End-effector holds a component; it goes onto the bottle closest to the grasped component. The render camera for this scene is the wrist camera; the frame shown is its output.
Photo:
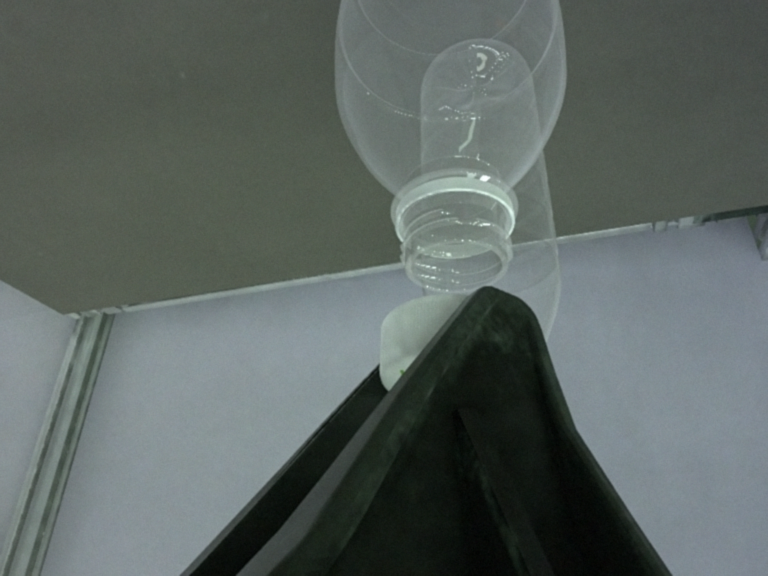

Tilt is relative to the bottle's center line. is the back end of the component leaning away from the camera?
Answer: no
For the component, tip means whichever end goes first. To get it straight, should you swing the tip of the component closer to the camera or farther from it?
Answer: closer
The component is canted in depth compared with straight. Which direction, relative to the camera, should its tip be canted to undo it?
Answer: Toward the camera
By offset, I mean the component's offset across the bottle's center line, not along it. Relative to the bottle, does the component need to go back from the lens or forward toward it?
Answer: Back from the lens, 2 mm.
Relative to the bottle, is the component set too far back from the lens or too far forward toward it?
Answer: Too far forward toward the lens, 2 mm.
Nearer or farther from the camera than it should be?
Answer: nearer
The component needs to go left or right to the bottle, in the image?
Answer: Right
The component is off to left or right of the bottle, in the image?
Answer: Left
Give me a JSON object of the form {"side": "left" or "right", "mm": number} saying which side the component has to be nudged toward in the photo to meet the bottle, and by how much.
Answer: {"side": "right", "mm": 2}
